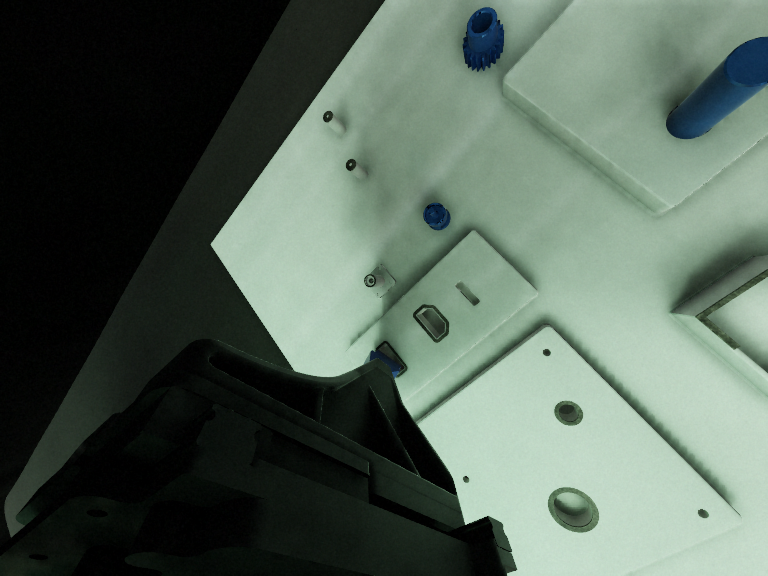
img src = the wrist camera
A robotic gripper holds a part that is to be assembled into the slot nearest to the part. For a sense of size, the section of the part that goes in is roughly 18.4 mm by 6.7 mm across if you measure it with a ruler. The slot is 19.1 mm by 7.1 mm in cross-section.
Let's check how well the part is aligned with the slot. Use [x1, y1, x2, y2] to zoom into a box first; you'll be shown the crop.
[320, 320, 420, 420]
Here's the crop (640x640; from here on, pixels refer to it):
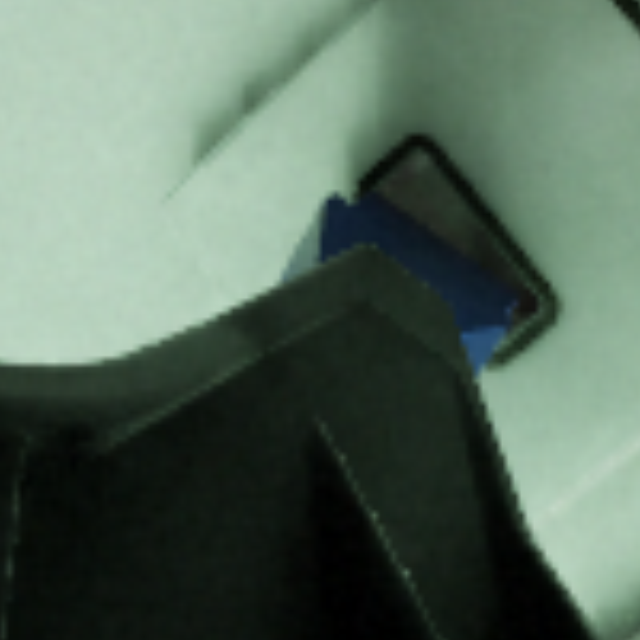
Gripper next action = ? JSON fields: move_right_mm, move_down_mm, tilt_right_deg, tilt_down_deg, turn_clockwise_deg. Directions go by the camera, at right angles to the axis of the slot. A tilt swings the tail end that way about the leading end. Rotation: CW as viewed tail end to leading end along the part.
{"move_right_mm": 2.1, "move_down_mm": -1.6, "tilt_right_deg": -2, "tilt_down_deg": -2, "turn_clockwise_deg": 17}
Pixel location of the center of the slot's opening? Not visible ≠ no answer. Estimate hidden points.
(454, 250)
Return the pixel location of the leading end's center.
(430, 267)
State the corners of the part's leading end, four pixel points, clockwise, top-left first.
(372, 188), (522, 293), (490, 347), (342, 242)
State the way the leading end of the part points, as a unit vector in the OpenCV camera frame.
[0.34, -0.04, 0.94]
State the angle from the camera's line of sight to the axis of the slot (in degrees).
25°
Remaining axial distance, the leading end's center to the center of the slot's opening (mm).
1.3 mm
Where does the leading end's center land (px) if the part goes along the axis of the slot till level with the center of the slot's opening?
(435, 264)
